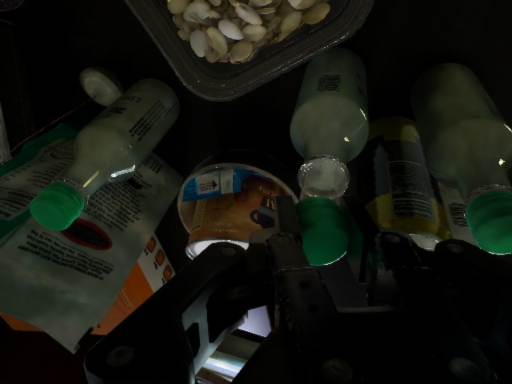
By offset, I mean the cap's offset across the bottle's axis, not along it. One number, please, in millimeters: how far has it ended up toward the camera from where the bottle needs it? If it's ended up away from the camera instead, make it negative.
-0.9 mm

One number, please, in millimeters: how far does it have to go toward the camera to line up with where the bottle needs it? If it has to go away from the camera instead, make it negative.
+0.9 mm

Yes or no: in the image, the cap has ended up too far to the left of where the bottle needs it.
Yes

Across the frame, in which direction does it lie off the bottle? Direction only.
left

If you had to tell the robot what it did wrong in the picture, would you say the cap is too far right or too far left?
I'd say it's too far left.

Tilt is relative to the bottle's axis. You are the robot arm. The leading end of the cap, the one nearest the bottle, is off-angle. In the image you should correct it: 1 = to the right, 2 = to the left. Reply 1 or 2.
1

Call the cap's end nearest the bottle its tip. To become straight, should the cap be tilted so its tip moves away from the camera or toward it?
It should be tilted so its tip moves toward the camera.

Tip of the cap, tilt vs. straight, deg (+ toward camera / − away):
-4°

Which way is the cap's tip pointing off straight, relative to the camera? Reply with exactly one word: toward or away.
away
